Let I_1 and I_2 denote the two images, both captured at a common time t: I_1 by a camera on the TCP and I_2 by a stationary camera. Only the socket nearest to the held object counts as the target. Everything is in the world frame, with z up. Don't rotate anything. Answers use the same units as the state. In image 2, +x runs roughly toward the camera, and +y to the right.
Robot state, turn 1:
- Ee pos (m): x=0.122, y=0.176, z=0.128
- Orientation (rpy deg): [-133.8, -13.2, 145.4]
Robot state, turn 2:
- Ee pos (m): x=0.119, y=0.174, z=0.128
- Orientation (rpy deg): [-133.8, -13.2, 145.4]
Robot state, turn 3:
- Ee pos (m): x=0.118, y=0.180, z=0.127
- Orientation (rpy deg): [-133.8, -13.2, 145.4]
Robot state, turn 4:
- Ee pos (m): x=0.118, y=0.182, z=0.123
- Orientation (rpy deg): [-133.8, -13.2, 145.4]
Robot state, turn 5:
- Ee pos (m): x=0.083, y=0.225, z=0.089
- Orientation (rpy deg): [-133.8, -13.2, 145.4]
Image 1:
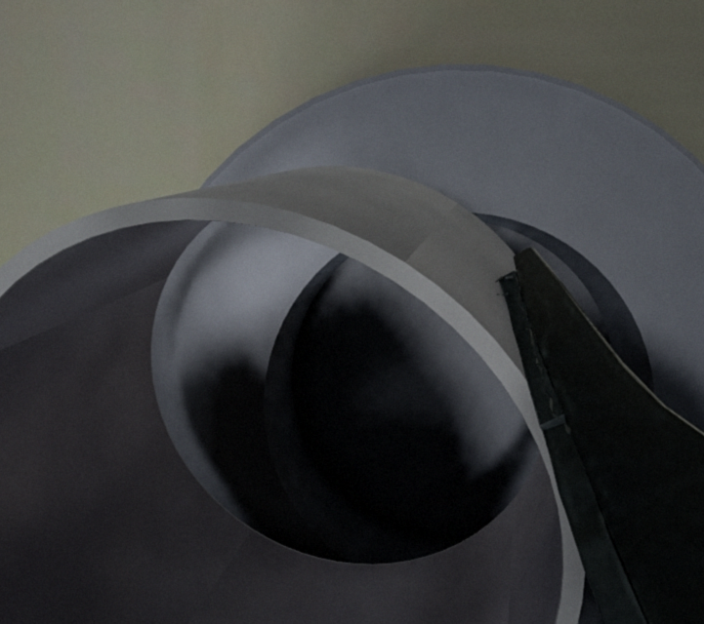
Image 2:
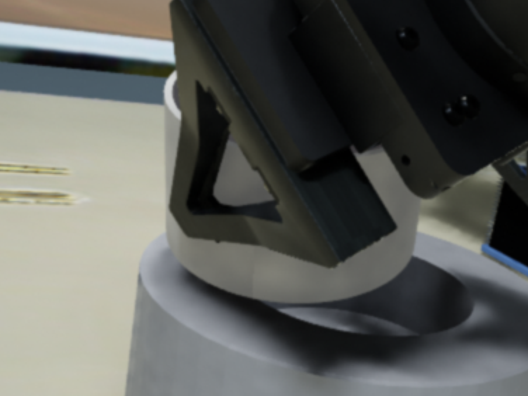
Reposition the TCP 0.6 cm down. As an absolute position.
x=0.083, y=0.225, z=0.083
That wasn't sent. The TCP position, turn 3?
x=0.118, y=0.180, z=0.127
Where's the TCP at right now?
x=0.083, y=0.225, z=0.089
